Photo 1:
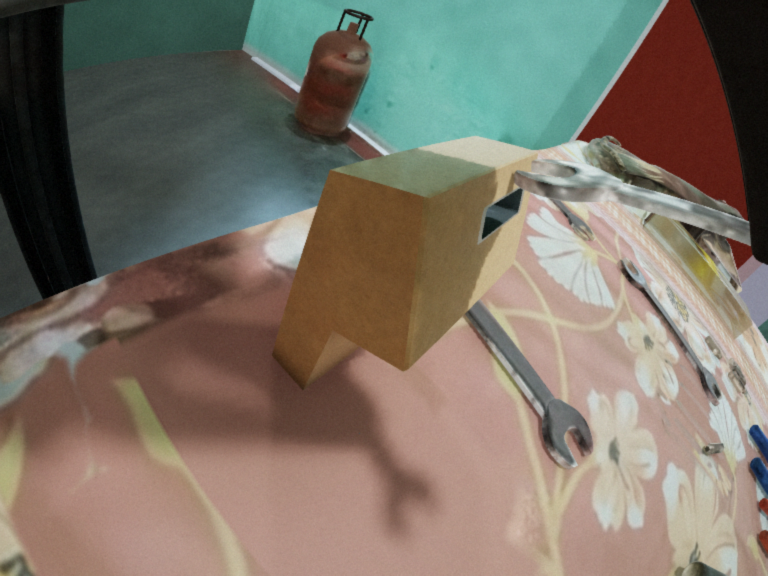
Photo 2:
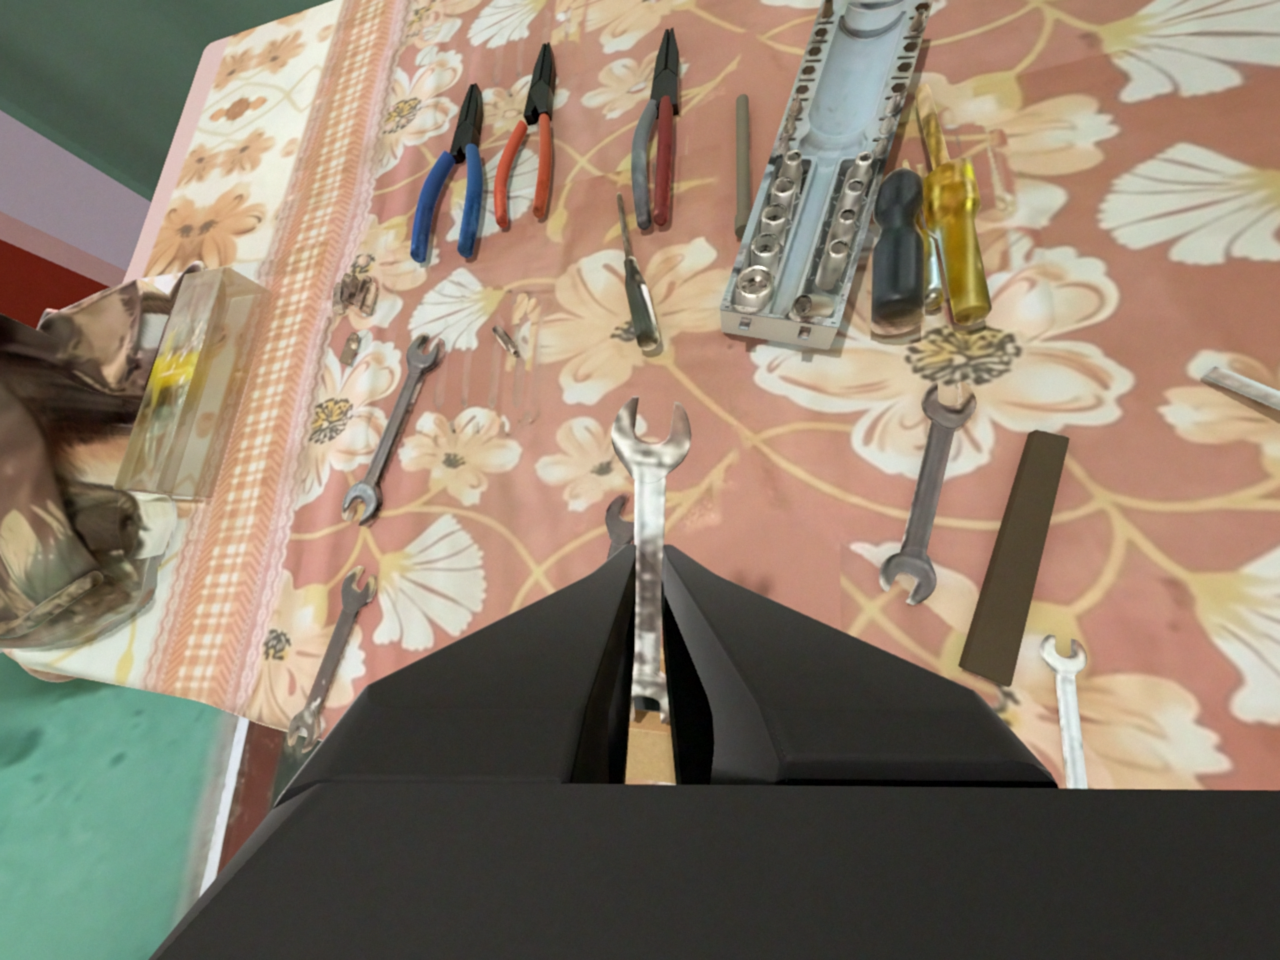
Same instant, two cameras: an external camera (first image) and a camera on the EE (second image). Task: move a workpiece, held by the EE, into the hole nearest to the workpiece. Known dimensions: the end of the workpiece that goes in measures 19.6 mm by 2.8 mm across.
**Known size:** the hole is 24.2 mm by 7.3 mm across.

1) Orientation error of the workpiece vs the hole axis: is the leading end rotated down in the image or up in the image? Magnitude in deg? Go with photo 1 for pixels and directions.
5 deg down
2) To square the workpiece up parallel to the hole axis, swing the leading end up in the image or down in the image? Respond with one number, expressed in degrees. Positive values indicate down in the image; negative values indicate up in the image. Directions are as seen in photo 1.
-5
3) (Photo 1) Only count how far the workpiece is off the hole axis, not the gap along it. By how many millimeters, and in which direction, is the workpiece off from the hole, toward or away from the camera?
6.2 mm toward the camera
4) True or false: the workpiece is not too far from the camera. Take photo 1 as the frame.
True
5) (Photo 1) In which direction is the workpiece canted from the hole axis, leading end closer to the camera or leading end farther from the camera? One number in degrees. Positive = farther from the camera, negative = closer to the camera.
9
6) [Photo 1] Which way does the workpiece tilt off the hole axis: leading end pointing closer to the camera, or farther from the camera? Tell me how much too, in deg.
9 deg farther
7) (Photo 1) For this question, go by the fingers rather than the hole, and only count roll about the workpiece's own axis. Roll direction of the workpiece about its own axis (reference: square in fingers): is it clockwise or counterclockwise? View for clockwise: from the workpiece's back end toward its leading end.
clockwise
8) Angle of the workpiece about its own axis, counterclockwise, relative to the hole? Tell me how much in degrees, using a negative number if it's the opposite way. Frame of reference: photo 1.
7
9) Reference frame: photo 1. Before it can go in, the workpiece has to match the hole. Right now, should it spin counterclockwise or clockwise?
clockwise
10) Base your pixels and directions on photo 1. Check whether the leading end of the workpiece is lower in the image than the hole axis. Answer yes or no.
no
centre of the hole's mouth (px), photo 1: (504, 210)
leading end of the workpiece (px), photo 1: (524, 170)
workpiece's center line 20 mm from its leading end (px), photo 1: (614, 190)
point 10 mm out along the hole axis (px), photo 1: (544, 224)
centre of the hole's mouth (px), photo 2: (645, 701)
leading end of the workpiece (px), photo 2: (646, 719)
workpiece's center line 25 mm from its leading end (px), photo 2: (648, 658)
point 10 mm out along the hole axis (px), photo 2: (643, 676)
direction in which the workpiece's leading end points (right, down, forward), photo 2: [-0.02, 0.94, 0.34]
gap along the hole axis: 3.5 mm
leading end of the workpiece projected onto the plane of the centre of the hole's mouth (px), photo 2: (647, 729)
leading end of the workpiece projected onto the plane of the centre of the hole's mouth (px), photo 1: (508, 165)
